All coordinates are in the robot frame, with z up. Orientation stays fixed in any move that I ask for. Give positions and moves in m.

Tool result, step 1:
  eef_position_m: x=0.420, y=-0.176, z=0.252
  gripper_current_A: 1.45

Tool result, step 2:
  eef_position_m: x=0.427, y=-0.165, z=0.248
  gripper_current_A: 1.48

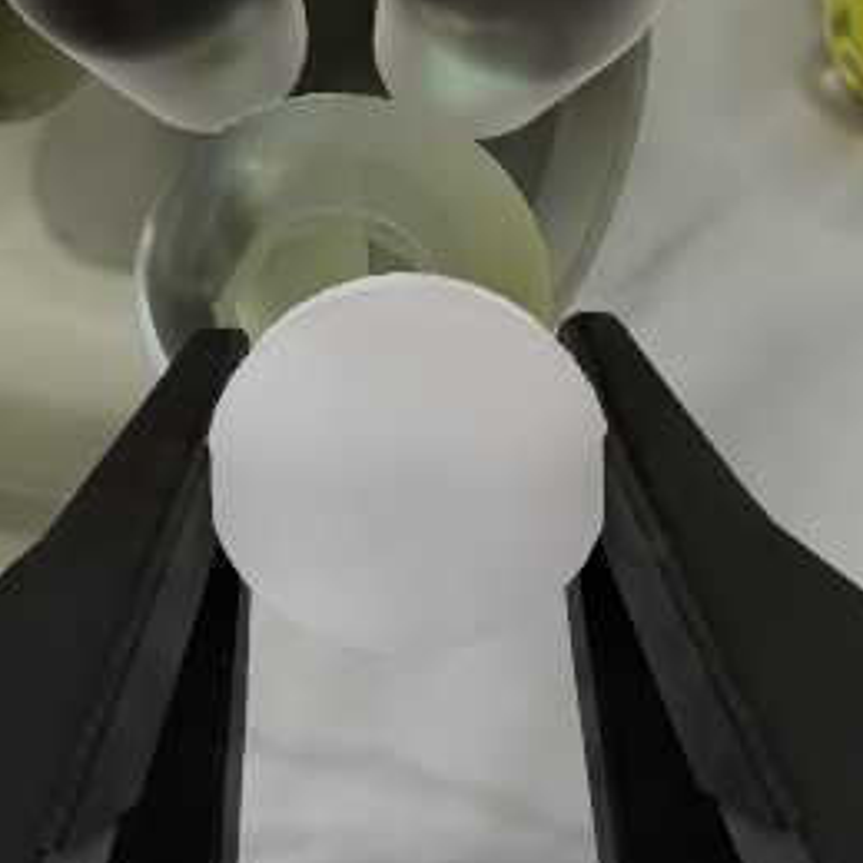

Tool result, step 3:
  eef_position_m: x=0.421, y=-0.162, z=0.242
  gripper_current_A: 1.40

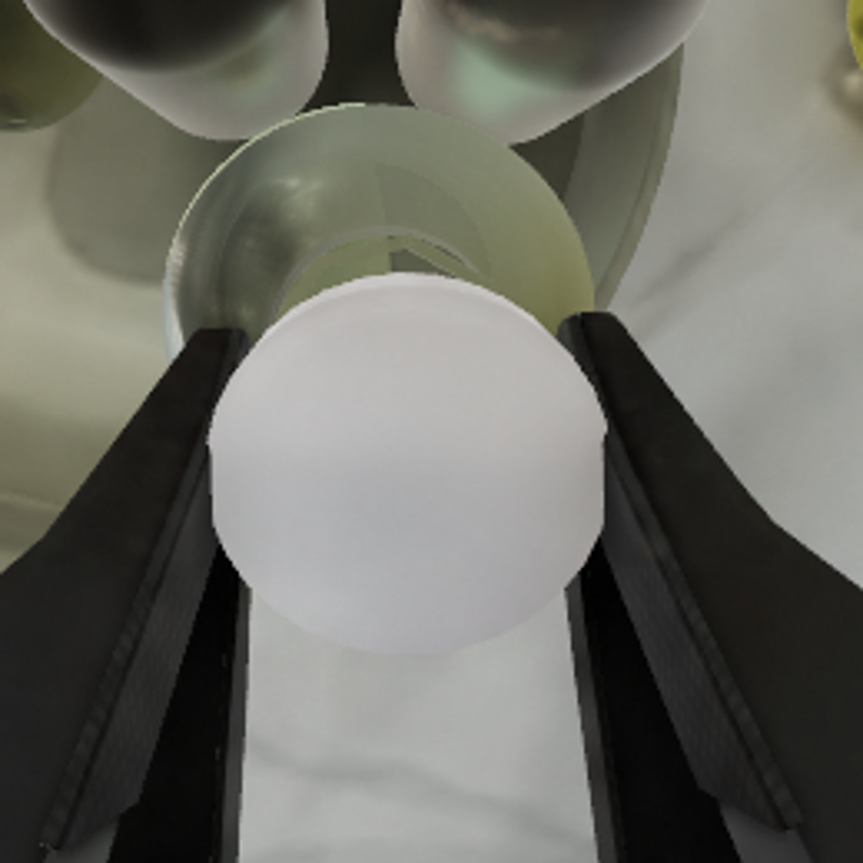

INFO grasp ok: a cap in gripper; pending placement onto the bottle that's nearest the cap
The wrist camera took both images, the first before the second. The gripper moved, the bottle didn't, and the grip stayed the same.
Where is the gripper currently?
x=0.421, y=-0.162, z=0.242
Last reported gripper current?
1.40 A
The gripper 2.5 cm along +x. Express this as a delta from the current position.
x=0.025, y=0.000, z=0.000
